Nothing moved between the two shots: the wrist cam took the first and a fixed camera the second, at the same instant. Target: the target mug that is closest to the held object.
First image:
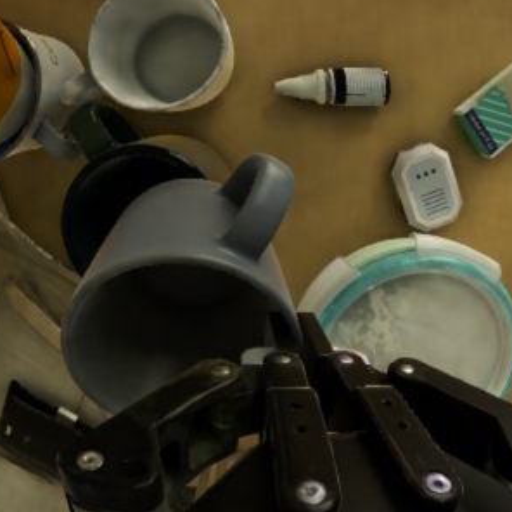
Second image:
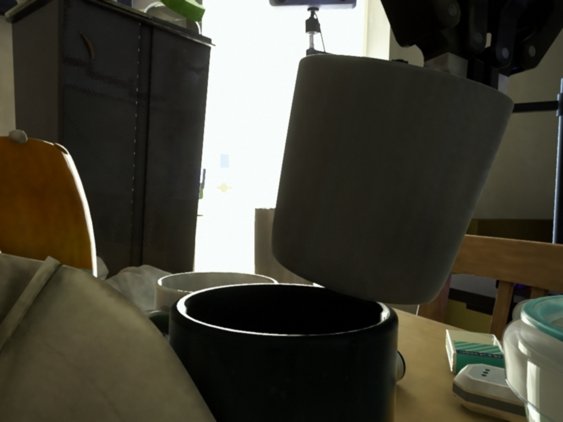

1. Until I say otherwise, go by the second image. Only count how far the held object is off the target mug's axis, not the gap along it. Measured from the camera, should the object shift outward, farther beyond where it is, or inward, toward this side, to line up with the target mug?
Inward
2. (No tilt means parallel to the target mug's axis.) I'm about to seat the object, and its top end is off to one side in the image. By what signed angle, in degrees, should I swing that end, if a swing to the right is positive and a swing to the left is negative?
-12°
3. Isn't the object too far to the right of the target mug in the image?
Yes
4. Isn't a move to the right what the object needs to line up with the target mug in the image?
No
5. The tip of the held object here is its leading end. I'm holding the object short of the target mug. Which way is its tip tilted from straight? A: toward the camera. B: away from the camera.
B
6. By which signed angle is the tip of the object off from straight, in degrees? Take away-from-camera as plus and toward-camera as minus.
+7°
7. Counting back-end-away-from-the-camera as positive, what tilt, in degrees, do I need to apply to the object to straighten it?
7 degrees
